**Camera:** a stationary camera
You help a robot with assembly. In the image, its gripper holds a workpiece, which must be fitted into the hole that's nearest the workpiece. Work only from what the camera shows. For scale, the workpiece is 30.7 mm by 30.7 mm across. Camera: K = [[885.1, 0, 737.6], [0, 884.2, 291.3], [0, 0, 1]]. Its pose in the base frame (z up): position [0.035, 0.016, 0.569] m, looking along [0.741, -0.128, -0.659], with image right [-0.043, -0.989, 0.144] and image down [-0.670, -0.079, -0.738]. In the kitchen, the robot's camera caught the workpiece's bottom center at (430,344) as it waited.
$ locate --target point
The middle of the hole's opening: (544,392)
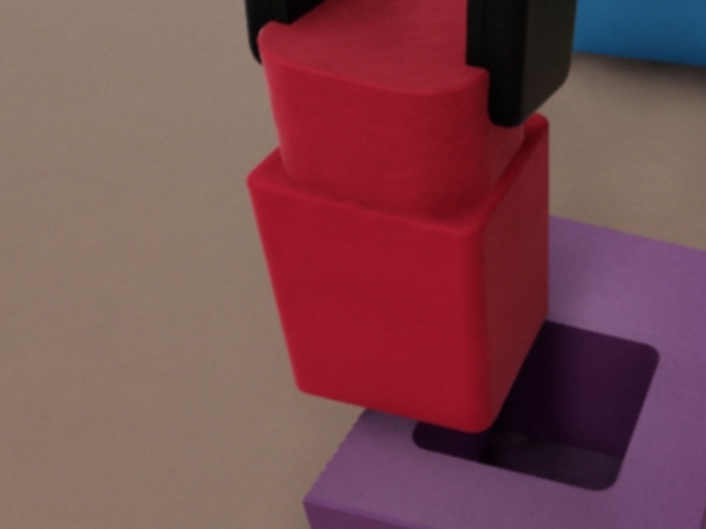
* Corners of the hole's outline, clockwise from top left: (488,306), (663,348), (611,495), (404,444)
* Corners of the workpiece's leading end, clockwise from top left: (383,263), (553,303), (486,438), (287,391)
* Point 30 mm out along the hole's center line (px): (544,247)
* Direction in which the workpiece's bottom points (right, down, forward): [-0.16, 0.73, 0.66]
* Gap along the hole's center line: 2 mm
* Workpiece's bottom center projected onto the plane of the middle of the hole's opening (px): (431,351)
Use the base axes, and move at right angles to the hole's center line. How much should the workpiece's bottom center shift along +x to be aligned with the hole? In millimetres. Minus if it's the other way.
-7
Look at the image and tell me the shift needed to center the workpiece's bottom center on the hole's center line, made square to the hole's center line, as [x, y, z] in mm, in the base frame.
[-7.3, -18.9, 0.0]
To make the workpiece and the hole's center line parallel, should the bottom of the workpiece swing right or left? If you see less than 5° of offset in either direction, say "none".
none
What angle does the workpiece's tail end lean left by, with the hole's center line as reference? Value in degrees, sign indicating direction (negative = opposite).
-0.6
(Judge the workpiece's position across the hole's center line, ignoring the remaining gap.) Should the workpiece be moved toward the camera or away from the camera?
toward the camera
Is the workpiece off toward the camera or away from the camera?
away from the camera
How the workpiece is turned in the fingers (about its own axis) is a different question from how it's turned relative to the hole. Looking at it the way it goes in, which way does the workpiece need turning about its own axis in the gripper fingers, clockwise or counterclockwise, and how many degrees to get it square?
1.6° clockwise
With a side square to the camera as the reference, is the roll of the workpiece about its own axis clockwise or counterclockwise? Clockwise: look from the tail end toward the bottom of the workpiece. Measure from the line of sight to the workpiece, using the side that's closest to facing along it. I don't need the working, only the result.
Clockwise
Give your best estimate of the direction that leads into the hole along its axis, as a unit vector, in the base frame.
[0.00, 0.00, -1.00]
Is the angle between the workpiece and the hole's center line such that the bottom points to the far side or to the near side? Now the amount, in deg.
Far side, 0.7°
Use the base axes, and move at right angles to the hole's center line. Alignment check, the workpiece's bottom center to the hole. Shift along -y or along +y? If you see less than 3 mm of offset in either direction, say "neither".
-y
